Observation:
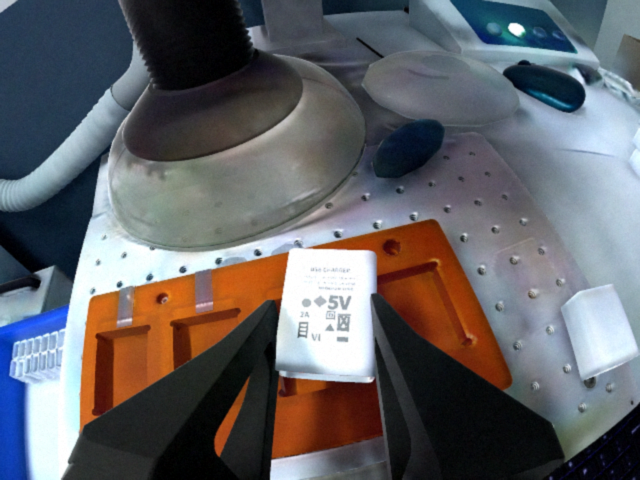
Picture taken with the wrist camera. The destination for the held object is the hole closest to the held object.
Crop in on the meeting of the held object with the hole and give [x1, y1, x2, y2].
[210, 210, 470, 470]
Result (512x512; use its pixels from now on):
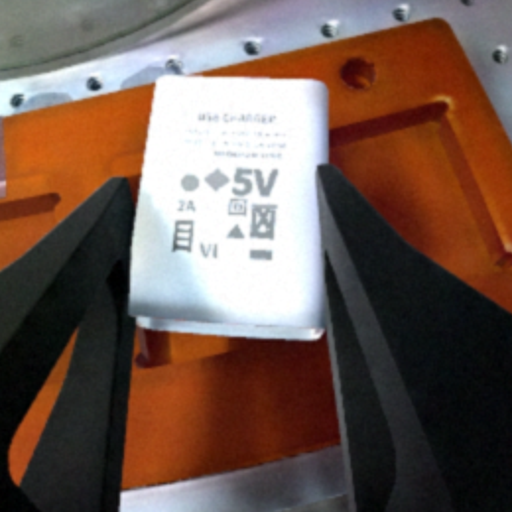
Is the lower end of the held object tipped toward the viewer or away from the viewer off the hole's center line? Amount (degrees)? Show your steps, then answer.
Lower end at (238, 225)
20 mm back along its center line: (232, 196)
If it were straight, that would be at (233, 184)
The difference has a component of 11.0 px toward the viewer
At about 5.13 px/mm, that's 11.0 / 5.13 = 2.1 mm
Its tail end leans asin(2.1 / 20) = 6° that way, so its lower end points away from the viewer
=> away, 6°
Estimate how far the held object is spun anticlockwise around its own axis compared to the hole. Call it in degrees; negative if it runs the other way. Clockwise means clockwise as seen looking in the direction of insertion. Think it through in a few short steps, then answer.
Across its lower end, its midline runs from (160, 220) to (319, 228)
Matched to the hole, that would run from (161, 243) to (315, 205)
So it's rolled about 18° clockwise
=> -18
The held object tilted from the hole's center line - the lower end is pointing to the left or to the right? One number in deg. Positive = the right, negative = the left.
+2
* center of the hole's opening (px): (201, 253)
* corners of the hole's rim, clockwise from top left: (104, 180), (258, 146), (312, 331), (136, 371)
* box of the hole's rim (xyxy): [104, 146, 312, 371]
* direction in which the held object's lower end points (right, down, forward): [0.09, 0.49, 0.86]
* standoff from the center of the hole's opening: 14.5 mm
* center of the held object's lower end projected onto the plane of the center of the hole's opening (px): (242, 248)
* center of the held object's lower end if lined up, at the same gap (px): (193, 231)
